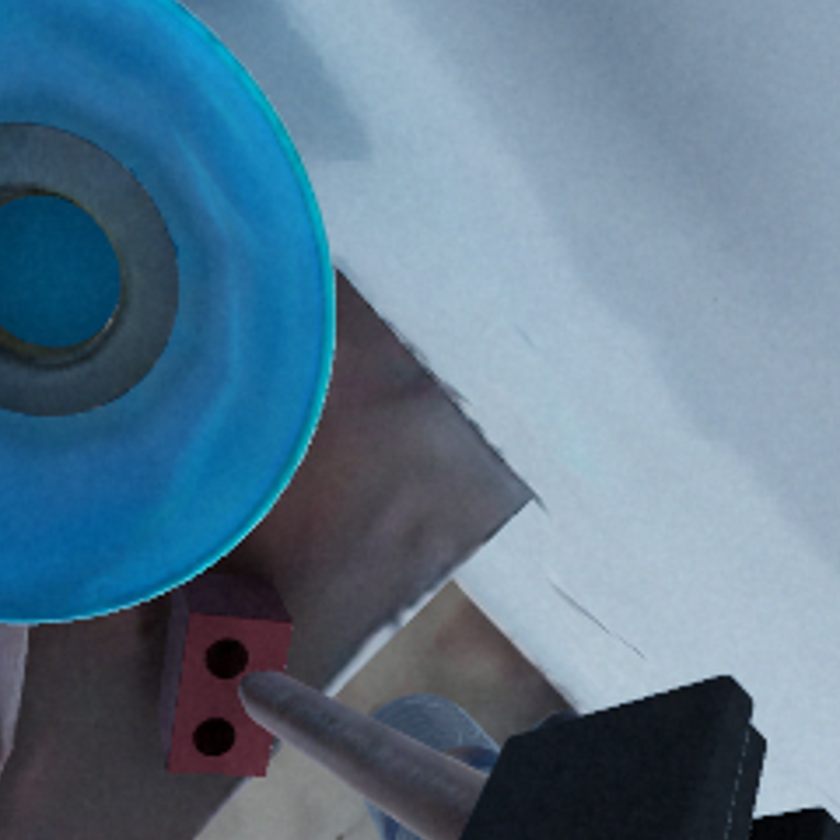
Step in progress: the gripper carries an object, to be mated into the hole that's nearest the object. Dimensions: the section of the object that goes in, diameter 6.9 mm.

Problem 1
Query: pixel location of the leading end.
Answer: (240, 680)

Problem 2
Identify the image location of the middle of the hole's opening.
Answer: (226, 658)

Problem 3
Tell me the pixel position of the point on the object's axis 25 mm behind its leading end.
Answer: (277, 702)

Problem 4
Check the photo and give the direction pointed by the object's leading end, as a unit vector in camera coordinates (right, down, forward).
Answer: [-0.39, -0.14, 0.91]

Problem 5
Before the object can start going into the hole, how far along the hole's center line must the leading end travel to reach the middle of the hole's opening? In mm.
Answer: 8.9 mm

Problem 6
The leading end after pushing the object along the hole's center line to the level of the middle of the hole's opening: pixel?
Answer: (234, 663)

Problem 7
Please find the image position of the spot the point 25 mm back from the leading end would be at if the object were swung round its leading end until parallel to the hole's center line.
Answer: (261, 736)

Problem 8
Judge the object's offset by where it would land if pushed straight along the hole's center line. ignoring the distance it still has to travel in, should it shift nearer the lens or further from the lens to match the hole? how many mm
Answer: nearer the lens, 1.5 mm

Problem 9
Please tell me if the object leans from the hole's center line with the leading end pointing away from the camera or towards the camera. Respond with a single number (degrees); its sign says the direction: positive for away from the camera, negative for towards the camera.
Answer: 11

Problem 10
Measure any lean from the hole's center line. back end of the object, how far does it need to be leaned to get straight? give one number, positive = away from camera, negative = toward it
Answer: +11°

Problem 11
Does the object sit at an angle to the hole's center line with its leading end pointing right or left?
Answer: left
